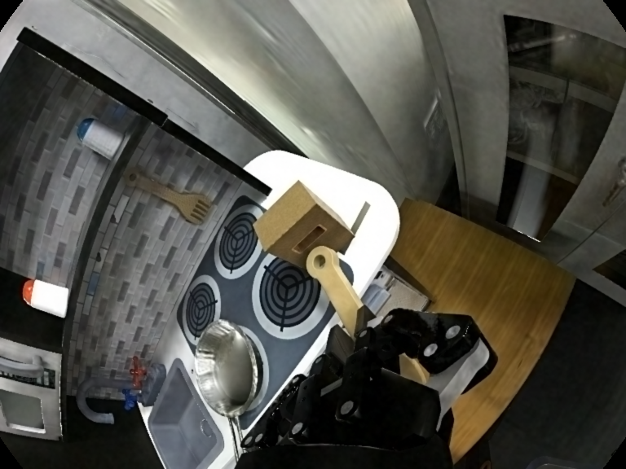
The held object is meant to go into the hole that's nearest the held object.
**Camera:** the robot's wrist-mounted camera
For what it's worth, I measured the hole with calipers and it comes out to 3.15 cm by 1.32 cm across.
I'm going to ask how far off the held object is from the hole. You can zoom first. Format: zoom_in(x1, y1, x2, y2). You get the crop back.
zoom_in(250, 160, 410, 320)
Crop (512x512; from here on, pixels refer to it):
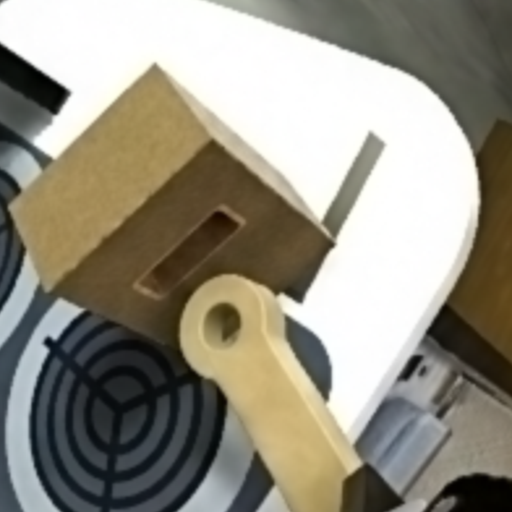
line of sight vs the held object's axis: 55 degrees
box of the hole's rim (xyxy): [136, 208, 242, 296]
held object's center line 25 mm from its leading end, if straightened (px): (249, 358)
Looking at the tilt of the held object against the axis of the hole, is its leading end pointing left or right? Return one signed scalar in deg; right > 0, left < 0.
1
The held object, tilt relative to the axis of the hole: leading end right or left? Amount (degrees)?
1 degree right
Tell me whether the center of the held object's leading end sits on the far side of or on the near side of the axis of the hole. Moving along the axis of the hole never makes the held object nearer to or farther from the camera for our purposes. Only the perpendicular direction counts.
far side
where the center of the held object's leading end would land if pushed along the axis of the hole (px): (193, 268)
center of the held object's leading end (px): (207, 292)
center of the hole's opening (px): (189, 254)
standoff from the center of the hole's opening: 9.6 mm
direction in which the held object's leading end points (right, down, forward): [-0.42, -0.67, 0.62]
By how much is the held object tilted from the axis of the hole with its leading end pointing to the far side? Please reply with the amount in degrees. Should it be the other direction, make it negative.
1
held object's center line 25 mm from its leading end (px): (247, 358)
